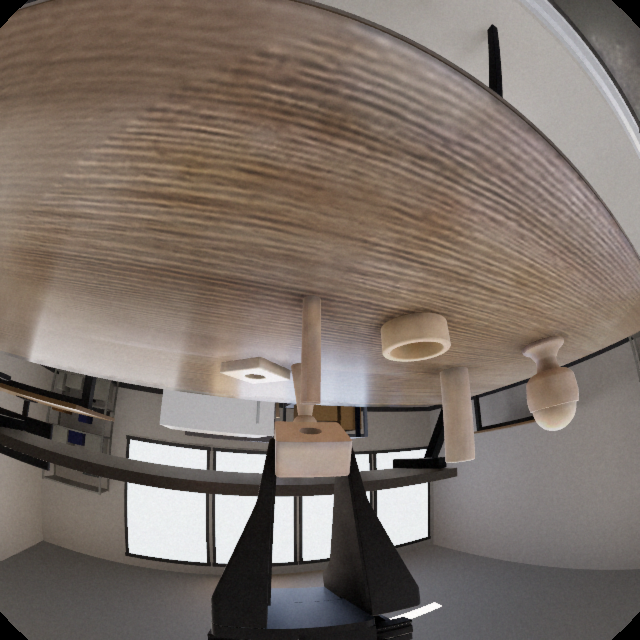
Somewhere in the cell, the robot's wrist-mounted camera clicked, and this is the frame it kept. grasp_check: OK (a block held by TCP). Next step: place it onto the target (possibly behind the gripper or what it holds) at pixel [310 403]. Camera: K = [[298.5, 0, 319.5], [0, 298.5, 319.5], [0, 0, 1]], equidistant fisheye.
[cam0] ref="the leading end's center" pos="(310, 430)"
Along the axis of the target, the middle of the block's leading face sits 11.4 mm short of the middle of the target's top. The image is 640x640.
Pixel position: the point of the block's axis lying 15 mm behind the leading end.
(309, 462)
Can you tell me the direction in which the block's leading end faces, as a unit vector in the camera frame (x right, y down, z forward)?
[0.05, -1.00, 0.07]
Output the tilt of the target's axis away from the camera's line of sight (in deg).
81°
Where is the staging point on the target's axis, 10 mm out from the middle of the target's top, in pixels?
(310, 427)
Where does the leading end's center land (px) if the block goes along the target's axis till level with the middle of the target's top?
(310, 404)
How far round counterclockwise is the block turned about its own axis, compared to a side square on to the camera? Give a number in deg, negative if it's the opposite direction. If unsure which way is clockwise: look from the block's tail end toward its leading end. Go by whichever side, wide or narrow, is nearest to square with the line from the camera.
-8
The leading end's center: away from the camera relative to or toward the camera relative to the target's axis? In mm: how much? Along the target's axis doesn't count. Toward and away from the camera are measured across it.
Unclear from this view: somewhere between 6.0 mm toward and 6.0 mm away. I'd look again from closer, or from another side.
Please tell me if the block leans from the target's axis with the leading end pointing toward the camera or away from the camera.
Toward
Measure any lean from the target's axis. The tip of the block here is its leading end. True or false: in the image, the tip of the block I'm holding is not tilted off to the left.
True
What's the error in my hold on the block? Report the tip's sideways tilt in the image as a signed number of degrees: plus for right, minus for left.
2°
